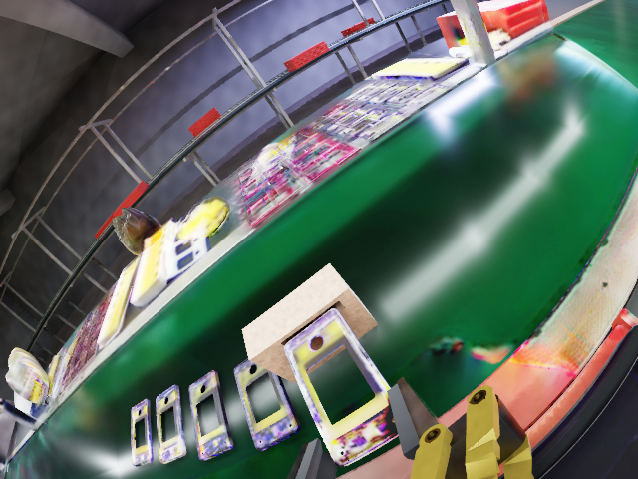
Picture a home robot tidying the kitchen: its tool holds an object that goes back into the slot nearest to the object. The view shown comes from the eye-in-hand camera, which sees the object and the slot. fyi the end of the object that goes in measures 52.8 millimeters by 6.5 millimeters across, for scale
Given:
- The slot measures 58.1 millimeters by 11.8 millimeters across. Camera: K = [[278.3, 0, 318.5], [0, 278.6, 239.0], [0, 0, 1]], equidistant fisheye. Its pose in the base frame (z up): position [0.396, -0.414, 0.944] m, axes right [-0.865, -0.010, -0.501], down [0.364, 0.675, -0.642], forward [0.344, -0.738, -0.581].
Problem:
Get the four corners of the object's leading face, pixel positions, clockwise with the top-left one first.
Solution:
(283, 344), (332, 306), (336, 310), (288, 347)
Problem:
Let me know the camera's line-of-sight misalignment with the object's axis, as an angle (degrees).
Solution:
52°
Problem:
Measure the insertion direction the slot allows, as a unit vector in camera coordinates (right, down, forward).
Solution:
[-0.35, -0.46, 0.81]
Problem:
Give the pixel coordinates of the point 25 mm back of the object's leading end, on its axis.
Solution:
(322, 352)
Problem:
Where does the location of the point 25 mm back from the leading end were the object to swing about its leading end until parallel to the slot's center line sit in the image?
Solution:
(321, 352)
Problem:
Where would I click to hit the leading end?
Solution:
(309, 328)
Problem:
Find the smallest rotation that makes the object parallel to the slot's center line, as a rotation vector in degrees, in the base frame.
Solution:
[2, 1, 0]
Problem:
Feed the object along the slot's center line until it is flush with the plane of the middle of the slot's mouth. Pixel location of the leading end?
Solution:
(308, 325)
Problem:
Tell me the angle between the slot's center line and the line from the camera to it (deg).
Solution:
50°
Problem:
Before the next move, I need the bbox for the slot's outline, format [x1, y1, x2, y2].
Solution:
[280, 300, 345, 349]
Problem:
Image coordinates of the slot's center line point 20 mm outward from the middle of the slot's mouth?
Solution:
(322, 344)
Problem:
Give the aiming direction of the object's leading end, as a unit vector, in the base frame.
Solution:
[0.42, -0.91, 0.03]
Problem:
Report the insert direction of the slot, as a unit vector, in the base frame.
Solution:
[0.42, -0.91, 0.00]
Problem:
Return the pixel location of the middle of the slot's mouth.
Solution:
(312, 326)
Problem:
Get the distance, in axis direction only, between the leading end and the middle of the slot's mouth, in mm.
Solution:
2.9 mm
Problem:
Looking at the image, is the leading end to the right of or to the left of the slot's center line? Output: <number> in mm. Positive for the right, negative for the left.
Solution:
-2.8
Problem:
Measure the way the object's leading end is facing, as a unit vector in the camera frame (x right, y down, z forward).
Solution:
[-0.37, -0.48, 0.80]
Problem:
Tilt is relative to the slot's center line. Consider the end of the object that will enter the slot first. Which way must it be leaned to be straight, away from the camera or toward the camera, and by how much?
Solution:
Away from the camera, 2°
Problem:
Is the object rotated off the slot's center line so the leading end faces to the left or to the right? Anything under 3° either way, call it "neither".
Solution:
neither
